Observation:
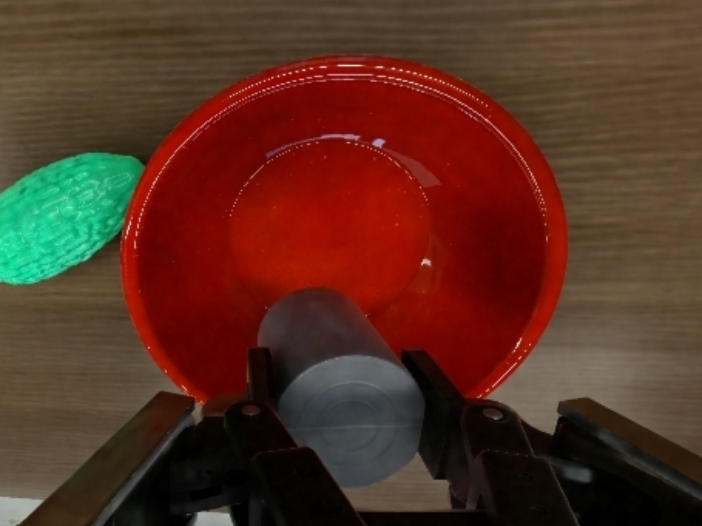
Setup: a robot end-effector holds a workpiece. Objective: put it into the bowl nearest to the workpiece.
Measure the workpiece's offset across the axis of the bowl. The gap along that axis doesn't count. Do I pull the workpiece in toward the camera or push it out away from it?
Pull it in toward the camera, 16 mm.
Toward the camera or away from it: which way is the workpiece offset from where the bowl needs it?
Away
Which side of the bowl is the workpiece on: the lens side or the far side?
the far side
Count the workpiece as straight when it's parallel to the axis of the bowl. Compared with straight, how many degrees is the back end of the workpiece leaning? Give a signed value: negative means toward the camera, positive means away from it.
-11°
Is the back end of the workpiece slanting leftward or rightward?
It slants rightward.
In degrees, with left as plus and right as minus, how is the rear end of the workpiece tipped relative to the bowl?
-9°
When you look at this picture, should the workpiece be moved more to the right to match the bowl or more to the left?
right
